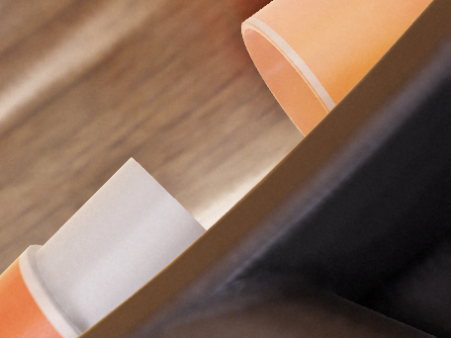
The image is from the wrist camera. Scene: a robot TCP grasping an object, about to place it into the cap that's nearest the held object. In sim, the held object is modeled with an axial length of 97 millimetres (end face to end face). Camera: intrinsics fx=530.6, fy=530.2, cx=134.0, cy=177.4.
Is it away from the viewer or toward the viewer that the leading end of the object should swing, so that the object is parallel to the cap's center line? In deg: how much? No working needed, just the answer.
Toward, 6°

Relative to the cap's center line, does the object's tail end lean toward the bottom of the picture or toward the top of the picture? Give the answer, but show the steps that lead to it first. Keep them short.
Leading end at (195, 220)
20 mm back along its center line: (90, 325)
If it were straight, that would be at (77, 300)
The difference has a component of 26.6 px toward the bottom of the picture
At about 7.38 px/mm, that's 26.6 / 7.38 = 3.6 mm
Its tail end leans asin(3.6 / 20) = 10° that way, so its leading end points toward the top of the picture
Final answer: Down

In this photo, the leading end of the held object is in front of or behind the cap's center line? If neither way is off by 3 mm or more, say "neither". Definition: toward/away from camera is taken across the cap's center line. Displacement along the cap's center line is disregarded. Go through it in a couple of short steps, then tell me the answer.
Leading end at (195, 220), cap at (296, 102)
Gap along the axis ≈ 20.9 mm
Pushed straight in, it lands at (329, 128)
Its miss has a component of 10.7 px toward the viewer
Scale that way ≈ 1.42 px/mm
Offset = 10.7 / 1.42 = 7.5 mm
Final answer: In front
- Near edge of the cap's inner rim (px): (310, 88)
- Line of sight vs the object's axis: 90°
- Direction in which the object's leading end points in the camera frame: [0.70, -0.71, -0.02]
